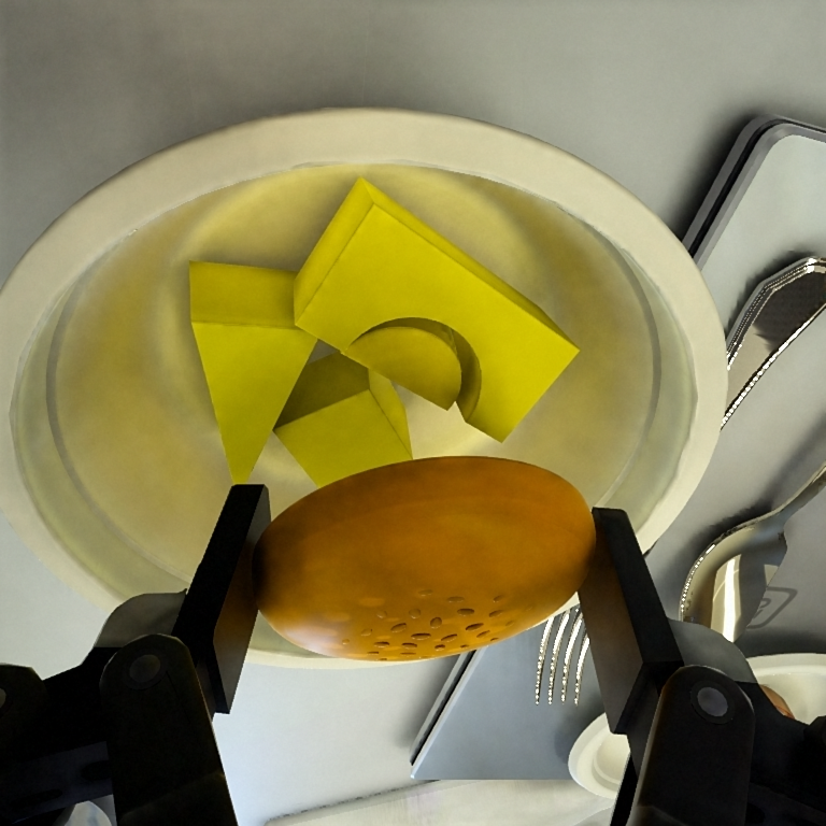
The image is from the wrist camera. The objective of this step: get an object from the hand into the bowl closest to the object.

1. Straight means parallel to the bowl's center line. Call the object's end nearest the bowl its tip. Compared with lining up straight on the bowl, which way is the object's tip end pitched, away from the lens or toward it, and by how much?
Toward the lens, 11°

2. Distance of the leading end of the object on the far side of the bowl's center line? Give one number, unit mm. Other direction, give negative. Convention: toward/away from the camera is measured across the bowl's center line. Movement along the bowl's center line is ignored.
+6

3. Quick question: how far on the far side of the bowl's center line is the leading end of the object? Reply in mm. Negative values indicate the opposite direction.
+6

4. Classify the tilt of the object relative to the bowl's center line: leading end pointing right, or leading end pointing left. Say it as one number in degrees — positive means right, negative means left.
-1

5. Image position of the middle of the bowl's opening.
x=372, y=488

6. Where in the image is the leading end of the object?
x=421, y=549

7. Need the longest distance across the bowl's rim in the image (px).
676 px

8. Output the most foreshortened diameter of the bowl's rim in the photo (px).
489 px

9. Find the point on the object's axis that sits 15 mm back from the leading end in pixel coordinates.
x=432, y=619

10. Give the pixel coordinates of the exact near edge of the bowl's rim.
x=327, y=159

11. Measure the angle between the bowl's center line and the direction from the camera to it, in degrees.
46 degrees

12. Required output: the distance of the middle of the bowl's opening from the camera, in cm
13.9 cm

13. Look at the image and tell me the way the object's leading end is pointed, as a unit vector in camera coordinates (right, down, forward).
[-0.13, -0.77, 0.62]

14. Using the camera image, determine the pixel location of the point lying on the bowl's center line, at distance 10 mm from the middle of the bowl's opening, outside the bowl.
x=375, y=523

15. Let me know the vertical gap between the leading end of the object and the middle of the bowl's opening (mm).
13 mm

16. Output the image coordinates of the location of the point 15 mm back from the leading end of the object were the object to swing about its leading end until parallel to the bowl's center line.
x=430, y=612

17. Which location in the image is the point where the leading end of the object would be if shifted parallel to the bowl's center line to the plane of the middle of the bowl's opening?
x=415, y=502
